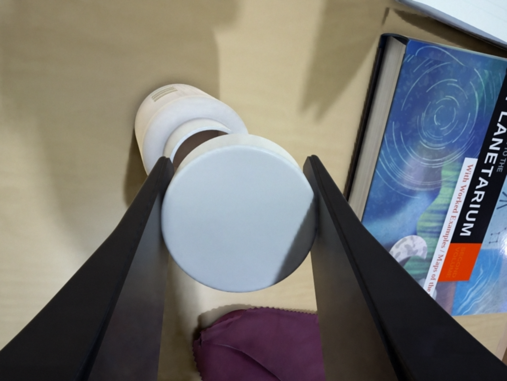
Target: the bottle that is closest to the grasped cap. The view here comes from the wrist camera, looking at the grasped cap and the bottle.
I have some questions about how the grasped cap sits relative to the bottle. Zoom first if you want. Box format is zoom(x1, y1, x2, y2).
zoom(120, 70, 370, 320)
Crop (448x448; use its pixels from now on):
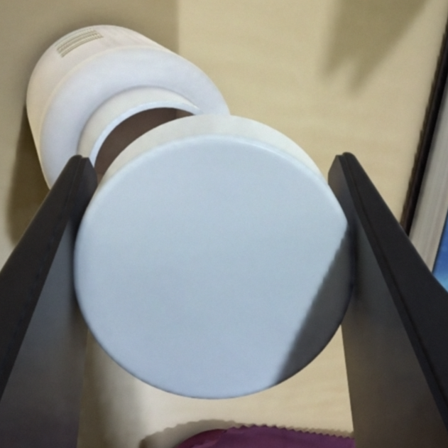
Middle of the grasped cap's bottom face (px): (213, 237)
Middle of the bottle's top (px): (162, 175)
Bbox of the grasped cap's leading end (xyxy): [89, 114, 337, 350]
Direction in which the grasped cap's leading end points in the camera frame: [-0.04, -0.29, 0.96]
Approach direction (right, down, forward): [-0.31, -0.32, 0.89]
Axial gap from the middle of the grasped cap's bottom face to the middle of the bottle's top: 39.7 mm
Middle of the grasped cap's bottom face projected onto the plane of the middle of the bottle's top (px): (164, 176)
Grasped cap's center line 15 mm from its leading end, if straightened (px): (240, 270)
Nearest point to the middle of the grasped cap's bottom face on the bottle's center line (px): (211, 237)
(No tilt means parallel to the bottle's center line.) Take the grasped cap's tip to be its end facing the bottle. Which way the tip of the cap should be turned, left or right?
It should be turned to the left.
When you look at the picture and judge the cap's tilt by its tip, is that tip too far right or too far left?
The tip is too far right.
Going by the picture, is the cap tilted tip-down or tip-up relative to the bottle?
tip-down
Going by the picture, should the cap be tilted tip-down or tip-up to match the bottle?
tip-up
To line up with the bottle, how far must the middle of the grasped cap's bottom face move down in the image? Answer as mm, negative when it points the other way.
-0.1
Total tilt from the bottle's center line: 16.0 deg
